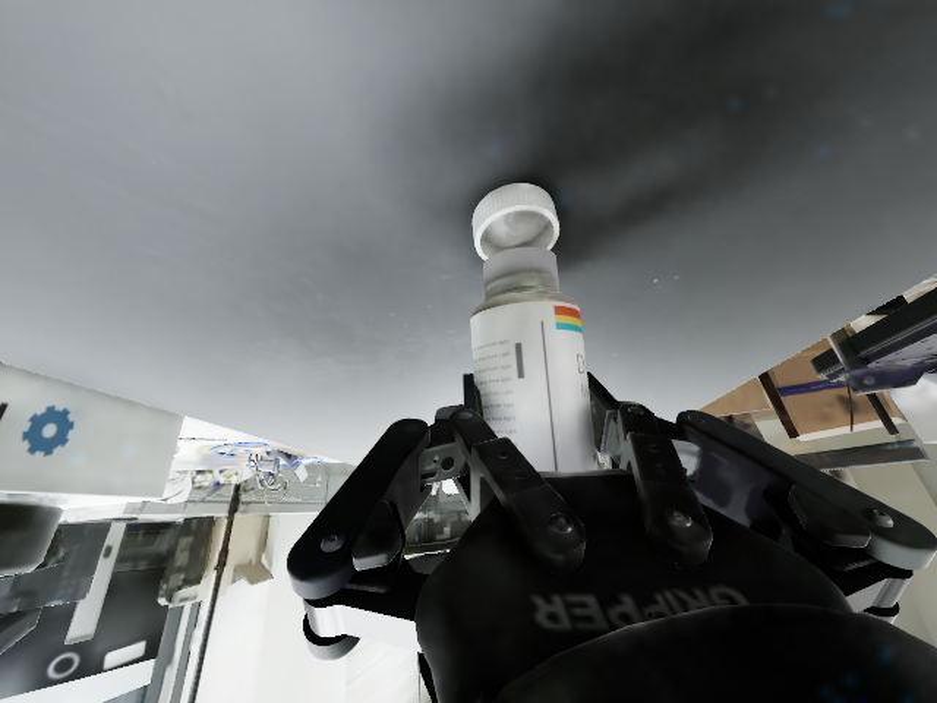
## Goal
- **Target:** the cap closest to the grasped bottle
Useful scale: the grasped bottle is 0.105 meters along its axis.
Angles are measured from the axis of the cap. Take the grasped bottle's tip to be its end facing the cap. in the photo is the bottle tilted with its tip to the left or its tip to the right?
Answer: right

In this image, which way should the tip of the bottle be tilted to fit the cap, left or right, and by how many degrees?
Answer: Left, 5 degrees

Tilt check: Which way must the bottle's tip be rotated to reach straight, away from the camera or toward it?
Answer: The tip must be rotated 15° away from the camera.

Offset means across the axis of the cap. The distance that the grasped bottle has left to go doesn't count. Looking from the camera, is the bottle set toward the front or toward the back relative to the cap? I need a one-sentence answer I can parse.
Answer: It is set toward the back.

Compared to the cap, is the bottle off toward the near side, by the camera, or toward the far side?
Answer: Toward the far side, 8 mm.

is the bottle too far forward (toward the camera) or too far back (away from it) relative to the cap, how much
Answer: too far back, 8 mm
